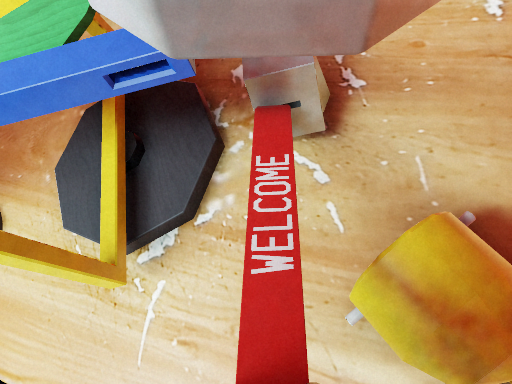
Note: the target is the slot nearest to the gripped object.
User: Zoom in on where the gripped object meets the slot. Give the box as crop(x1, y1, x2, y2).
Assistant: crop(200, 90, 350, 240)
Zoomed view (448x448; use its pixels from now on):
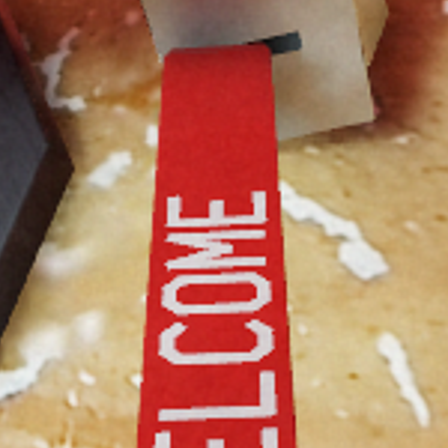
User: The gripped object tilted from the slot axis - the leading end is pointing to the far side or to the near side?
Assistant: Far side
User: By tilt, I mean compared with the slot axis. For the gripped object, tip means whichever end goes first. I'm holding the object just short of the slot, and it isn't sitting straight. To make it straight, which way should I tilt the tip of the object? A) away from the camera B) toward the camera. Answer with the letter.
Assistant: B
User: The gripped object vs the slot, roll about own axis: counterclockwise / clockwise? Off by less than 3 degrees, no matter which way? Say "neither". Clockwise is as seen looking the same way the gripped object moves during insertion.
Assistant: Clockwise
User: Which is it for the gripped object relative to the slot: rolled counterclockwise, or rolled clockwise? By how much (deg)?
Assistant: Clockwise, 9 degrees
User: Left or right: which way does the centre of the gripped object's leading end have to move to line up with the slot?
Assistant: Right
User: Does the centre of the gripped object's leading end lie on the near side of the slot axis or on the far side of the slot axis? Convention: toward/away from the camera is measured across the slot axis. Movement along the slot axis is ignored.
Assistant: Near side
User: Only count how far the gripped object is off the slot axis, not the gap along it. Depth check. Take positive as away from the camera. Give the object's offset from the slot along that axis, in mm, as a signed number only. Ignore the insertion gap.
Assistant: -2
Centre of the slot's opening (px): (246, 52)
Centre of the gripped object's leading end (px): (217, 49)
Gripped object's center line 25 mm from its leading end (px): (217, 126)
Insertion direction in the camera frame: [-0.05, -0.78, 0.62]
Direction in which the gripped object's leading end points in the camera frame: [0.03, -0.64, 0.77]
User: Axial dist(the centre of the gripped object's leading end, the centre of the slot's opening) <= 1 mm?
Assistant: Yes
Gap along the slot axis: 1 mm
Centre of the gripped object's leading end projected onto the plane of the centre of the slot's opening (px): (217, 47)
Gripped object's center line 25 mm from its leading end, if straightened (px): (229, 152)
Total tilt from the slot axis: 13 degrees
